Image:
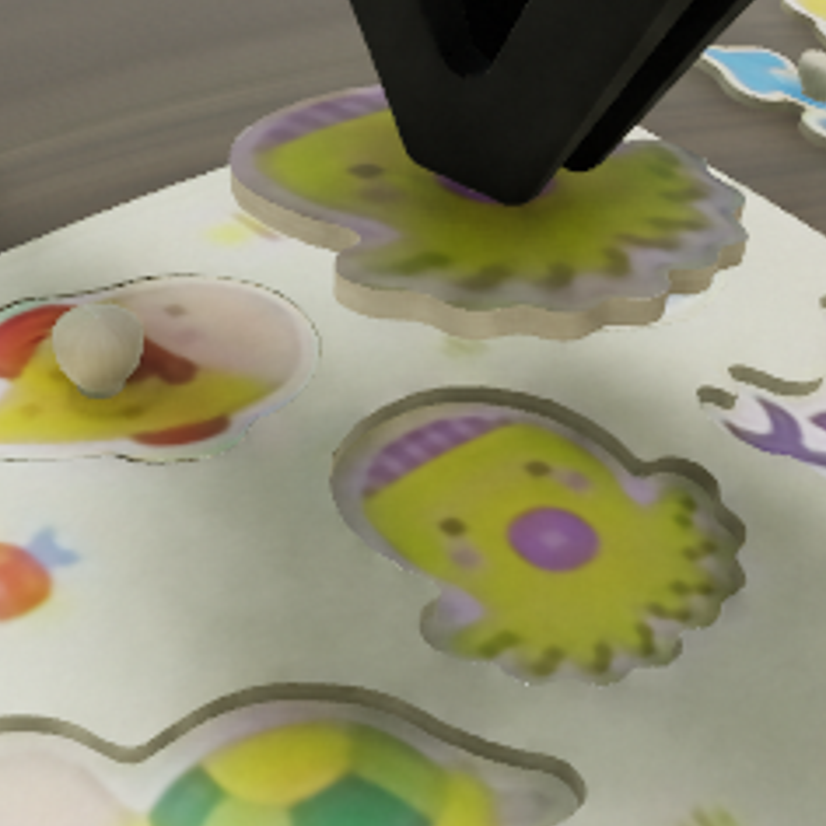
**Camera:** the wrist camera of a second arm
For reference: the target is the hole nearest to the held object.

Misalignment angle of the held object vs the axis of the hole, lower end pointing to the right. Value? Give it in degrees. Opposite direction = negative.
4

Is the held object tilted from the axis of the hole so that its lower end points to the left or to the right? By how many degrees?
4 deg right

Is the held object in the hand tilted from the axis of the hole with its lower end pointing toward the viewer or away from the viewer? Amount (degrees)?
1 deg toward
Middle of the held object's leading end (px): (491, 205)
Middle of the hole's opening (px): (548, 522)
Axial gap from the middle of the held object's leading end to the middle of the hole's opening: 47.4 mm
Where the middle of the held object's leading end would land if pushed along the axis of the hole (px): (433, 499)
